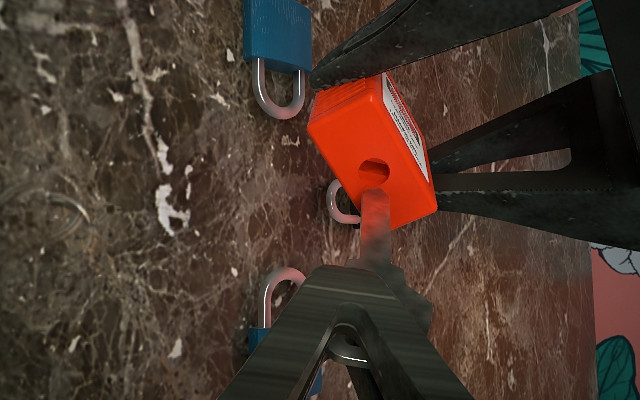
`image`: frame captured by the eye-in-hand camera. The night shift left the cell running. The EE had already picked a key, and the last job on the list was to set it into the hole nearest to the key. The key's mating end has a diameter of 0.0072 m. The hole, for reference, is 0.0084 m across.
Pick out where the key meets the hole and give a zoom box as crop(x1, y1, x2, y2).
crop(300, 90, 450, 240)
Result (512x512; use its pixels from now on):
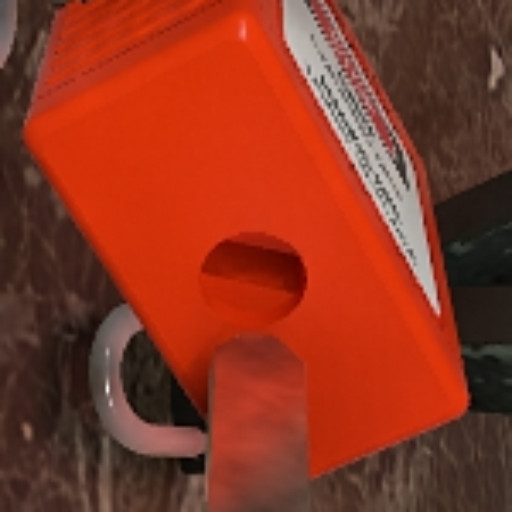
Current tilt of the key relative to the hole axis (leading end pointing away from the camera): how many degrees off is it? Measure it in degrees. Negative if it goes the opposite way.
-4
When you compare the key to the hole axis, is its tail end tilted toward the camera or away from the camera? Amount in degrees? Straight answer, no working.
away, 4°
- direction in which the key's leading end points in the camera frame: [0.09, -0.58, 0.81]
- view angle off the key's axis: 35°
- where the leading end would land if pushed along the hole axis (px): (258, 333)
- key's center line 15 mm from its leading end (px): (257, 463)
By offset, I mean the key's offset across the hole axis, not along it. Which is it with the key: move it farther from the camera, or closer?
Move it closer to the camera, 4.8 mm.
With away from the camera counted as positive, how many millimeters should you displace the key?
-4.8 mm
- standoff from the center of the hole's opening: 0.0016 m
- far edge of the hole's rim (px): (252, 326)
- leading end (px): (258, 343)
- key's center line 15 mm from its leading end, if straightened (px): (258, 452)
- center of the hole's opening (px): (252, 280)
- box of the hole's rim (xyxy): [199, 232, 306, 326]
